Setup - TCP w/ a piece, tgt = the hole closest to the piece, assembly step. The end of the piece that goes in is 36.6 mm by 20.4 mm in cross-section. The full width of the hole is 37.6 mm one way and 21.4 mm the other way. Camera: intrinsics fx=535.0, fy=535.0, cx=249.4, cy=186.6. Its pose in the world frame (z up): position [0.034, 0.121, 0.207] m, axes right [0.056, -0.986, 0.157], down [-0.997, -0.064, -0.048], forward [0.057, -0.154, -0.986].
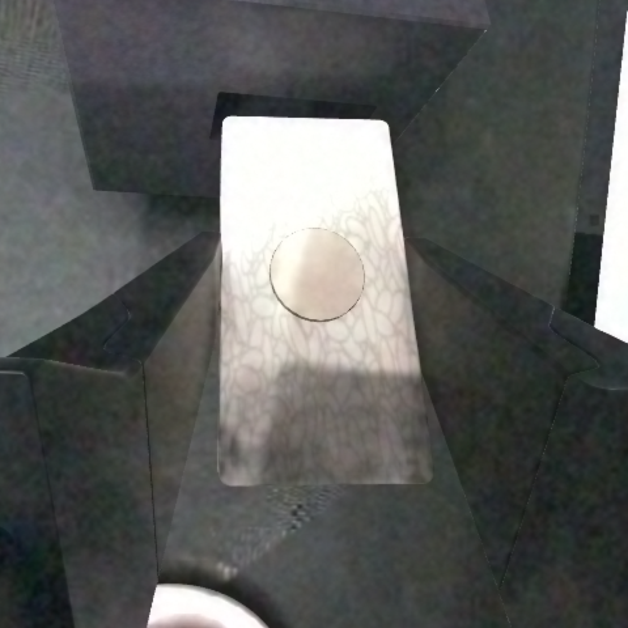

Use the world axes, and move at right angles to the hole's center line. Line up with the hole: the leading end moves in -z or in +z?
-z
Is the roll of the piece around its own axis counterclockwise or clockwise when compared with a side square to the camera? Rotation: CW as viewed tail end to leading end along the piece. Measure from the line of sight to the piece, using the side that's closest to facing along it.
Clockwise
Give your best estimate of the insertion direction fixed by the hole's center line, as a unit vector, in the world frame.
[0.92, 0.00, -0.38]
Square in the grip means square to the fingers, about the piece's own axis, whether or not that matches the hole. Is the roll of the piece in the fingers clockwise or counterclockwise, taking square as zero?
Clockwise
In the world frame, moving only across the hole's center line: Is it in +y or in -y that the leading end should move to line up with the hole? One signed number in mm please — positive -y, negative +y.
-1
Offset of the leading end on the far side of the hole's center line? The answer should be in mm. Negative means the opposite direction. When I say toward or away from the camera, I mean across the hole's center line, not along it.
-4
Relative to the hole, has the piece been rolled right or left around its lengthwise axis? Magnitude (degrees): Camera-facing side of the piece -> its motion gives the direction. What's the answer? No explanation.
Left, 5.4°
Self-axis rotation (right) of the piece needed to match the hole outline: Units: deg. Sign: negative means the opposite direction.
5.4
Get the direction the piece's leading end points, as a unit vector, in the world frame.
[0.93, 0.00, -0.37]
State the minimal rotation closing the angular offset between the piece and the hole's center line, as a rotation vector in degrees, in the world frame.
[0, 0, 0]
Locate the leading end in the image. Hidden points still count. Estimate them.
[299, 139]
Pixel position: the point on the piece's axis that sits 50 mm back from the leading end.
[311, 362]
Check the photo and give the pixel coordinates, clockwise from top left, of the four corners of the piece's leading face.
[223, 113], [388, 119], [364, 161], [221, 158]
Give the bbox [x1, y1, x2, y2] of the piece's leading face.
[221, 113, 388, 161]
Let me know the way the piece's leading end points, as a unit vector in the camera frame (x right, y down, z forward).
[-0.01, -0.91, 0.42]
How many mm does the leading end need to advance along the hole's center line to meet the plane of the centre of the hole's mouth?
7 mm
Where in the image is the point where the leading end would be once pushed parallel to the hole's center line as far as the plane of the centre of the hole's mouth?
[298, 114]
